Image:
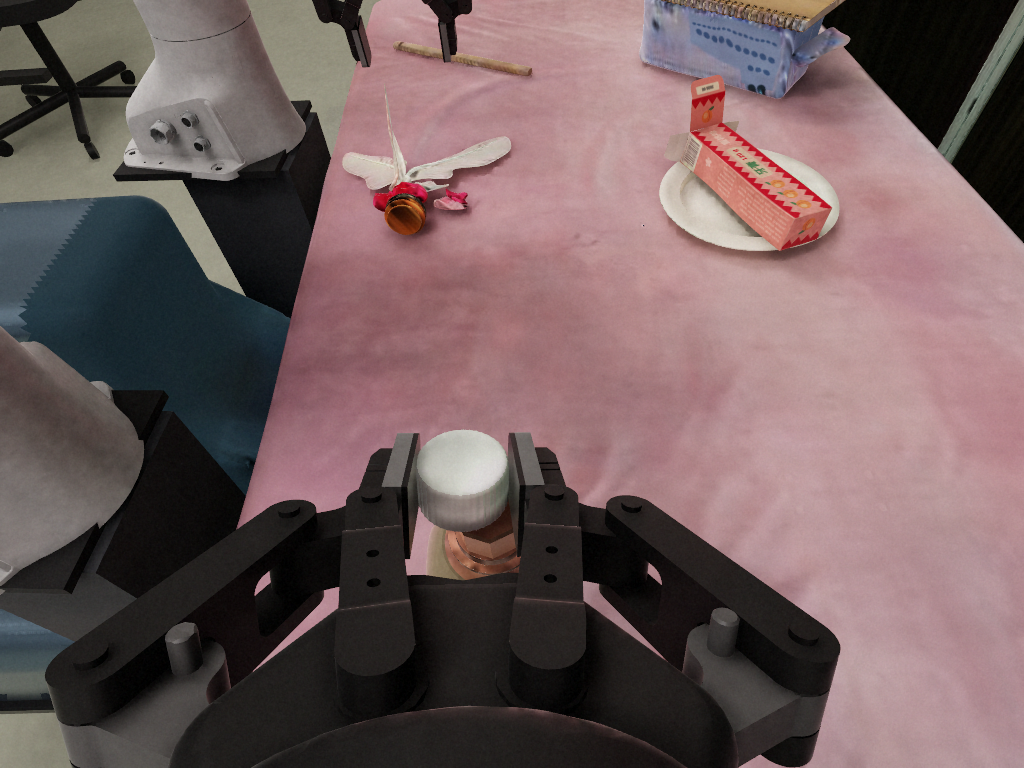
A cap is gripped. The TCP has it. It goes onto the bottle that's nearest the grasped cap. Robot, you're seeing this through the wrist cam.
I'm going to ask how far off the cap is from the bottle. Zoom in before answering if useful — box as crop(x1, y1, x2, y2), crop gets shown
crop(360, 410, 540, 590)
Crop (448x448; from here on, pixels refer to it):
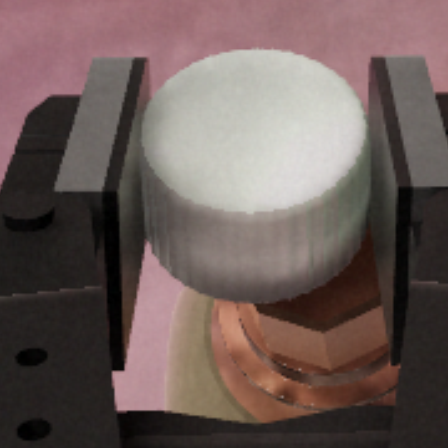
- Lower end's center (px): (257, 212)
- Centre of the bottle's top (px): (319, 248)
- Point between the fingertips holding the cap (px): (259, 147)
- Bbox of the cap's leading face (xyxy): [143, 130, 369, 305]
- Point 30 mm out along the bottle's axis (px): (298, 133)
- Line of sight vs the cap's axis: 40 degrees
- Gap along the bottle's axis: 10.9 mm
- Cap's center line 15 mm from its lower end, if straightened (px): (242, 153)
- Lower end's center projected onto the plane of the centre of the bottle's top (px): (267, 251)
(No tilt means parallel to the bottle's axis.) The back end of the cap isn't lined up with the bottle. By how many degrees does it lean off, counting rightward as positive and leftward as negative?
+7°
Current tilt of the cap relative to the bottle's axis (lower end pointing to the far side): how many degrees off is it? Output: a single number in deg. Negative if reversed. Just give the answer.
-11
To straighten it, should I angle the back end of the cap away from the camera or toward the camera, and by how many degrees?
Toward the camera, 11 degrees
